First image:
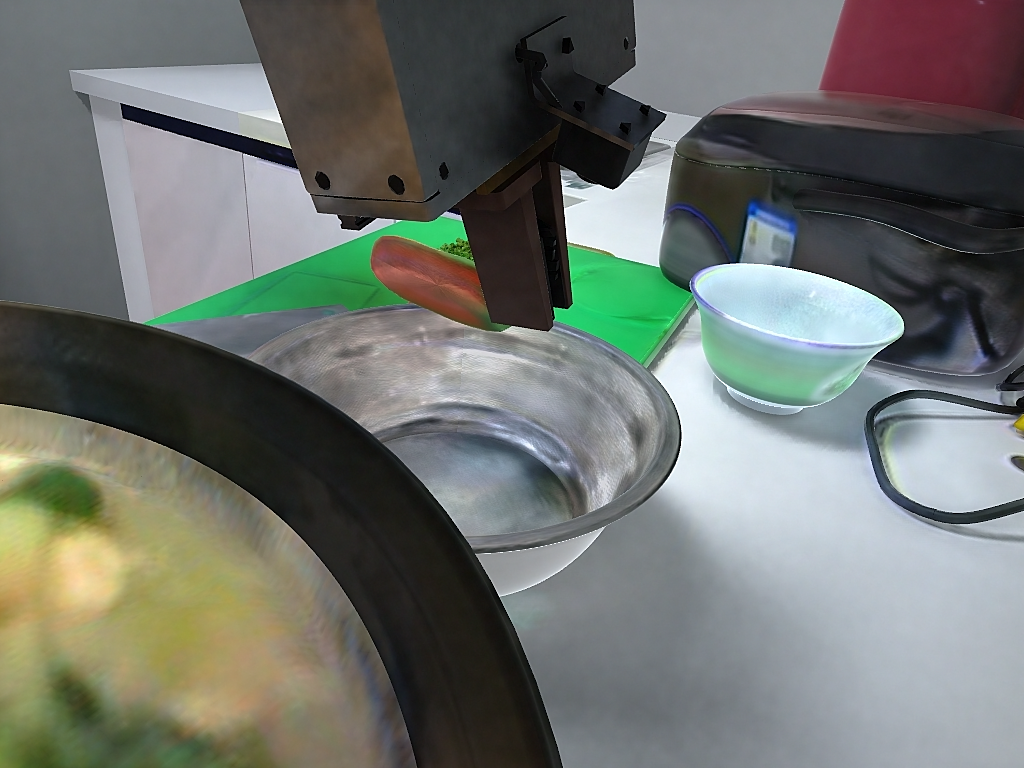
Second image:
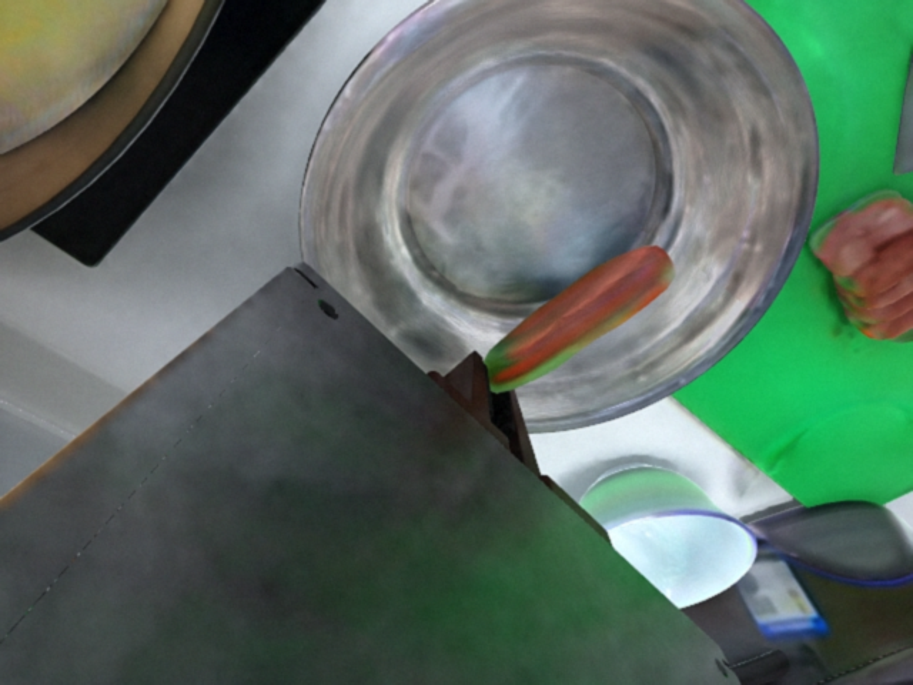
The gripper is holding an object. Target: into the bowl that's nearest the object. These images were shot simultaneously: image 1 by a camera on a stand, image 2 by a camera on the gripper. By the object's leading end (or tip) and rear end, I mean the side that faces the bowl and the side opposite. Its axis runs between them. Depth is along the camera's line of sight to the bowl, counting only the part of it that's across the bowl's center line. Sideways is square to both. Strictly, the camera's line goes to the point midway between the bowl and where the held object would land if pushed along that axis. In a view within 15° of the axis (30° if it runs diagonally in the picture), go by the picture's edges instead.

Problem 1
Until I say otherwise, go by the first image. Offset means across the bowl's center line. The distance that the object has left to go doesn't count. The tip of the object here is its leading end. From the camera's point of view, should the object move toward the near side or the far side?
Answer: Toward the far side.
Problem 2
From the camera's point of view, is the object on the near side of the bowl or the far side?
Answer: The near side.
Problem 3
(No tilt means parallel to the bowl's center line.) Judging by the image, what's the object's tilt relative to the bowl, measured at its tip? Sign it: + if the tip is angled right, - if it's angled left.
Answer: -6°
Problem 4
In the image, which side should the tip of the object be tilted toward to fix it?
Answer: Right
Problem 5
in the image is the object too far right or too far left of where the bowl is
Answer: too far left
